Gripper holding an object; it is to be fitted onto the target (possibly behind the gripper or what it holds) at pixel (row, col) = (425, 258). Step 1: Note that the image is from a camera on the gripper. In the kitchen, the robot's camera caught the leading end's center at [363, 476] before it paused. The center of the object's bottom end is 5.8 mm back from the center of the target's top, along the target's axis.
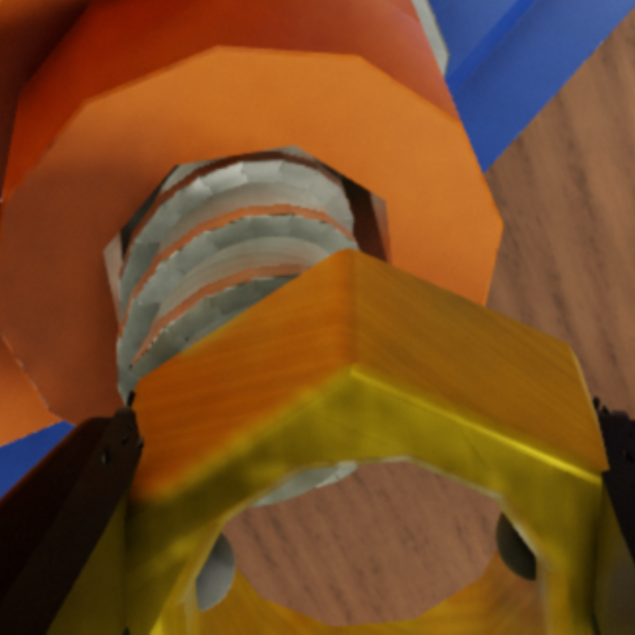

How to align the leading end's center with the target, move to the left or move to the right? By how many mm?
6.7 mm left
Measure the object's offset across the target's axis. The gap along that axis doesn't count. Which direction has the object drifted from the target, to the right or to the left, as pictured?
It has drifted to the right.
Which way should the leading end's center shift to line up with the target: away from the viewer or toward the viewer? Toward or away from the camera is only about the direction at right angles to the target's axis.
toward
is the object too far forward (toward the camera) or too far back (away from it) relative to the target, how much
too far back, 0.8 mm
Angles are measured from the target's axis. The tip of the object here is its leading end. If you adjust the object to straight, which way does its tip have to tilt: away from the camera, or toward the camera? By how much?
Toward the camera, 12.5 degrees
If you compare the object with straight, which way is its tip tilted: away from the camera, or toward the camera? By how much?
Away from the camera, 12.5 degrees
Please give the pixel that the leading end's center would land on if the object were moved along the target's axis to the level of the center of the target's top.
[351, 415]
